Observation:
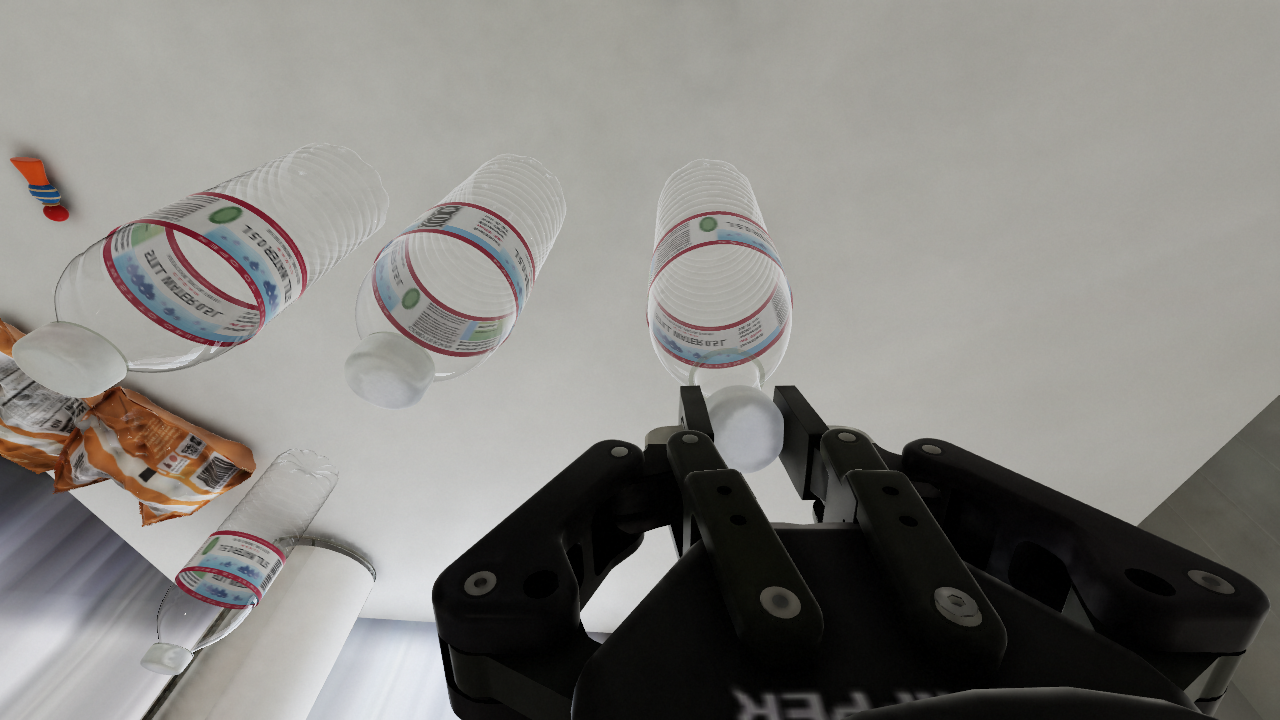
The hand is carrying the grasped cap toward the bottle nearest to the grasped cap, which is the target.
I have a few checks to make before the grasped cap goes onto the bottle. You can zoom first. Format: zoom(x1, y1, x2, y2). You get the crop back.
zoom(670, 330, 820, 480)
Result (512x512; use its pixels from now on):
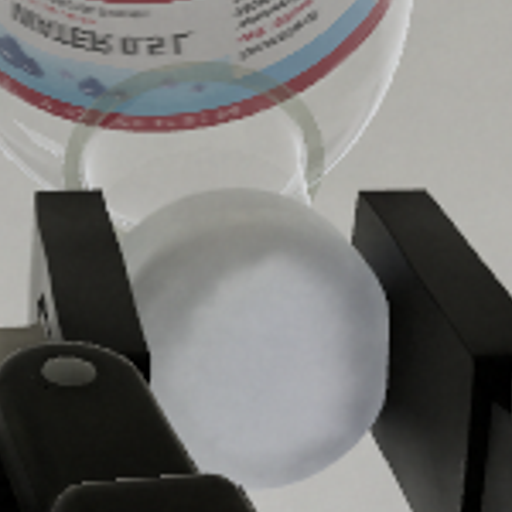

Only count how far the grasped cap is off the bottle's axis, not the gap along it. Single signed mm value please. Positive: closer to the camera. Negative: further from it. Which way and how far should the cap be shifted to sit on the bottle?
6

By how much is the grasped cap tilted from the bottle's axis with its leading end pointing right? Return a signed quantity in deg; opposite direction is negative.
-7.6

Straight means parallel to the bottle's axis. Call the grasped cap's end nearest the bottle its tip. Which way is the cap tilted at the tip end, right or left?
Left

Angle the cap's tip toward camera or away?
toward

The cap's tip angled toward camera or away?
away

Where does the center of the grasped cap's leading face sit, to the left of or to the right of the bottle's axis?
right

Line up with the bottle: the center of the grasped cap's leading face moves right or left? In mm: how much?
left, 2 mm
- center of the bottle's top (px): (201, 232)
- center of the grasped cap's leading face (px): (230, 322)
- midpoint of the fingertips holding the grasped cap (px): (220, 274)
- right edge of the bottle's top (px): (314, 218)
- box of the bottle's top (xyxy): [92, 148, 314, 311]
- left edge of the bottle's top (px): (91, 246)
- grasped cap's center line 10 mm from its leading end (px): (249, 354)
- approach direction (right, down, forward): [0.05, -0.61, 0.79]
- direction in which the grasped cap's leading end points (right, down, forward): [0.01, -0.17, 0.99]
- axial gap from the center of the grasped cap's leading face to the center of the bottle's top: 7 mm
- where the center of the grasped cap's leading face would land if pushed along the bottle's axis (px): (222, 271)
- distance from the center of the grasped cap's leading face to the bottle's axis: 6 mm
